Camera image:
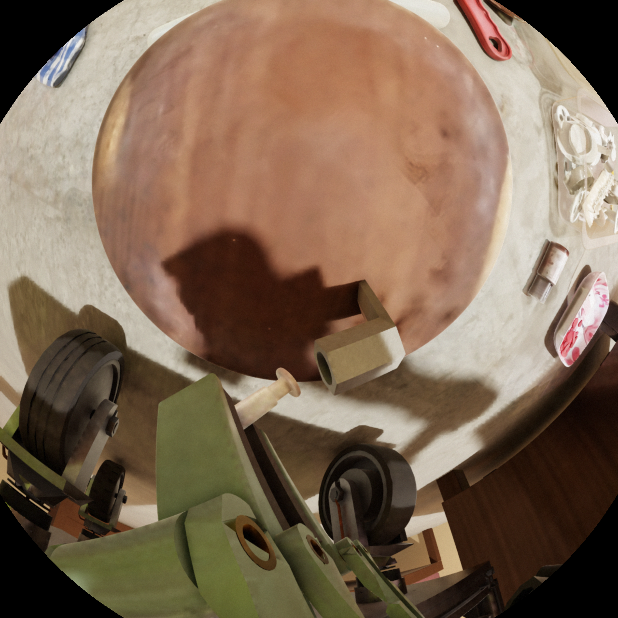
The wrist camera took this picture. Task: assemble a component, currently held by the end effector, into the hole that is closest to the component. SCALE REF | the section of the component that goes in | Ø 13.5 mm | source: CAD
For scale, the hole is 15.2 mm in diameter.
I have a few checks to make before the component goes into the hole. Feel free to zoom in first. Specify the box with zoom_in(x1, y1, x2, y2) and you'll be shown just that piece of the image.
zoom_in(210, 320, 360, 470)
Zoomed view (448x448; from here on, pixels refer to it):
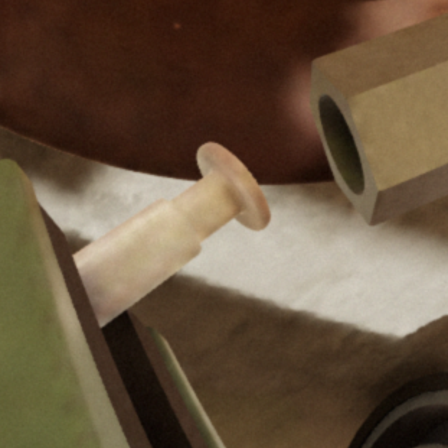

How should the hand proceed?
Swing the component's back end 16° toward the top of the picture and 14° to the far side, pivoting on its leading end. Shift the component 2 mm to the far side. Then push it straight in.
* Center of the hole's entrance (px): (340, 144)
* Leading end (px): (240, 182)
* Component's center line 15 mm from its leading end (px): (149, 247)
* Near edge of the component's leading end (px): (255, 172)
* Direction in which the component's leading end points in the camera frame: [0.72, -0.44, 0.53]
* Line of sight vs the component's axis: 71°
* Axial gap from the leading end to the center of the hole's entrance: 15 mm
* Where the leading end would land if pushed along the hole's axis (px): (344, 144)
